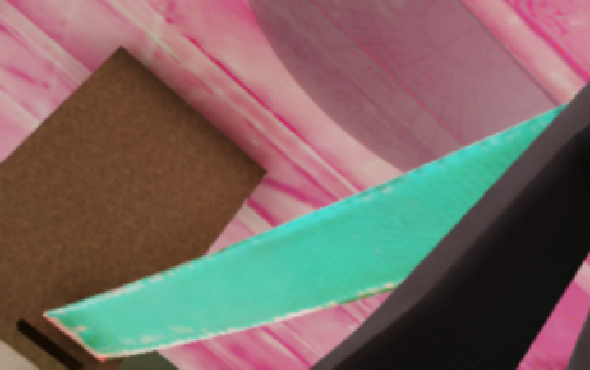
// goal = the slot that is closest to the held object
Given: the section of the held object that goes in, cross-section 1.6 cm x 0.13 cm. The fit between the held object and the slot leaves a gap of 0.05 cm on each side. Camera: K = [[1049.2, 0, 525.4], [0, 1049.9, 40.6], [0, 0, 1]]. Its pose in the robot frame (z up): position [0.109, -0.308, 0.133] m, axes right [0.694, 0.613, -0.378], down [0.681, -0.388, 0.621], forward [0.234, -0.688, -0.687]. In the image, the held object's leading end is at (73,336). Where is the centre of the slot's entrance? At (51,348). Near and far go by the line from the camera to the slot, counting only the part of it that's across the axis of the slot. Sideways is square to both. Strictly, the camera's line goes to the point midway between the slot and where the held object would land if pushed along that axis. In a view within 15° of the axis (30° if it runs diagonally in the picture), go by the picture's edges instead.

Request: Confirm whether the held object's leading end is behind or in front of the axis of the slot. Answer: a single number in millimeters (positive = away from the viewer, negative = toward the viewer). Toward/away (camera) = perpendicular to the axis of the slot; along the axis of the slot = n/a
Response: 3.9
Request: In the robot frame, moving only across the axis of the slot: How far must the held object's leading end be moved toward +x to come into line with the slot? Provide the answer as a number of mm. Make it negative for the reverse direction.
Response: -1.7
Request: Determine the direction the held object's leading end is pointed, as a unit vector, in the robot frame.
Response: [-0.05, -1.00, -0.05]
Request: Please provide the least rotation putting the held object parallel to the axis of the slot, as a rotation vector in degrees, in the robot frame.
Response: [-3, 0, 3]
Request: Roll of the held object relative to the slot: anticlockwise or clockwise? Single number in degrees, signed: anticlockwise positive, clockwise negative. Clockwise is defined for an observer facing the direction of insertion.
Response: 0
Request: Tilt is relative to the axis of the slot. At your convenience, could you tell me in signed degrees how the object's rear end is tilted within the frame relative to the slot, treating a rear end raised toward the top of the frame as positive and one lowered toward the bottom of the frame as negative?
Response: -4°
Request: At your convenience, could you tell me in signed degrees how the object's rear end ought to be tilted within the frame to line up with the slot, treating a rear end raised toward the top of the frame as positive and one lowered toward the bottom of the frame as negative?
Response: +4°
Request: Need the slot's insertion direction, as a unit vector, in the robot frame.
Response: [0.00, -1.00, 0.00]
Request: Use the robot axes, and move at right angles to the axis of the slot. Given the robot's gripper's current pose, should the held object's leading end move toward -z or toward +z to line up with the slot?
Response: +z
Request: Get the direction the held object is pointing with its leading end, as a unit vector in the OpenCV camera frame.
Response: [-0.63, 0.32, 0.71]
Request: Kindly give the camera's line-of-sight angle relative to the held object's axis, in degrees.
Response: 18°
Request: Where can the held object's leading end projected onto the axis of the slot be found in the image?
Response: (55,345)
